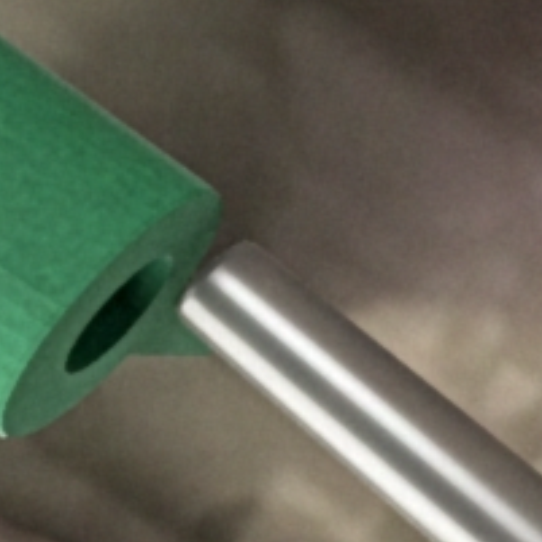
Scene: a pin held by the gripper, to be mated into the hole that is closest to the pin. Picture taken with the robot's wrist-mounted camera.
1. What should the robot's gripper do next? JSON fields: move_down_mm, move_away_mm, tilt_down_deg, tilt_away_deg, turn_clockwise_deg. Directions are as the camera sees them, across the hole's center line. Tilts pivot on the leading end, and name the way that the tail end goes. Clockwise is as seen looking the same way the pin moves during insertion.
{"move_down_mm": 7.9, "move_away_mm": -3.4, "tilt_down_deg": -5, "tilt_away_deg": 2, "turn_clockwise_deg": 0}
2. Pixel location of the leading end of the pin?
(211, 275)
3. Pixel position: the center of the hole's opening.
(120, 314)
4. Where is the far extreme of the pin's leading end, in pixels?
(220, 284)
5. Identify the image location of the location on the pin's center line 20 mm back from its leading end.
(366, 405)
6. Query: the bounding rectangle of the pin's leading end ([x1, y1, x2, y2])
[171, 236, 250, 314]
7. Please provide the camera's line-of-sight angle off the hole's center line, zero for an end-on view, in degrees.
77
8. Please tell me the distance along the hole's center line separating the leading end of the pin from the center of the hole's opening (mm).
3.3
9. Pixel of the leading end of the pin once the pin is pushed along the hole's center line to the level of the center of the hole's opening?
(182, 255)
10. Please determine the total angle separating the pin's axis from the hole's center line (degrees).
5
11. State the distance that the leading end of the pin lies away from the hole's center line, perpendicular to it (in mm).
8.6
